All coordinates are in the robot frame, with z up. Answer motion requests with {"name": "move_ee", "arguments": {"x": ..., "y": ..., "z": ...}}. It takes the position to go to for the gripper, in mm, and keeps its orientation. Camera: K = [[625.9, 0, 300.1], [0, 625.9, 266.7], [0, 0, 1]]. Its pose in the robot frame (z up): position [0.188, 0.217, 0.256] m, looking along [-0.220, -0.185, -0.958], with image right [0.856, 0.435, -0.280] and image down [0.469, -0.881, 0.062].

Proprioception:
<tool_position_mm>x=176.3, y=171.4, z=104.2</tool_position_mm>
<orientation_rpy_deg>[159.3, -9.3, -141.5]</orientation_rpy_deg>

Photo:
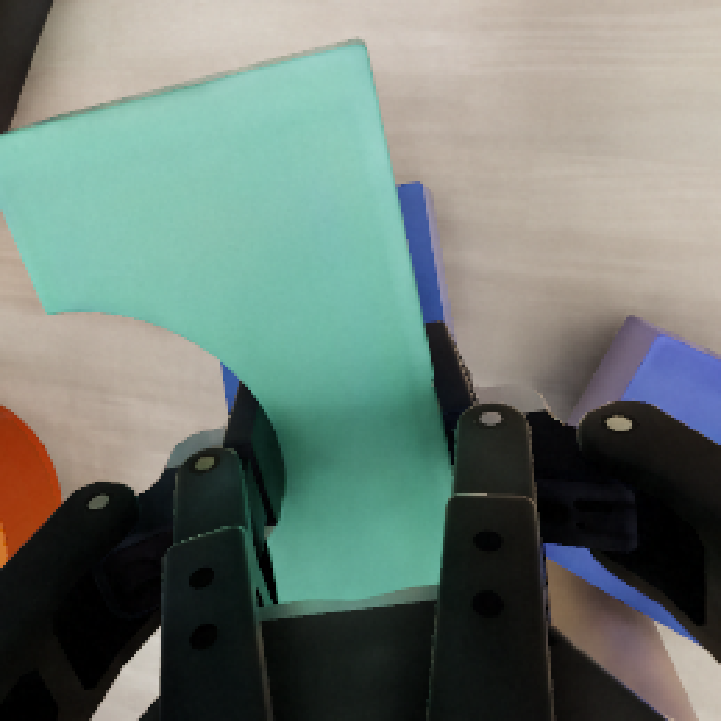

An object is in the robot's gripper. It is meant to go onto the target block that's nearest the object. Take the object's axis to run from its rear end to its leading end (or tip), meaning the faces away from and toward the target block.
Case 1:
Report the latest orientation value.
[159.3, -9.3, -141.5]
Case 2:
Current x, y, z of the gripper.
x=176.3, y=171.4, z=104.2
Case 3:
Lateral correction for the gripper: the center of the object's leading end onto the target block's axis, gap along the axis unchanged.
{"name": "move_ee", "arguments": {"x": 174.2, "y": 178.0, "z": 104.2}}
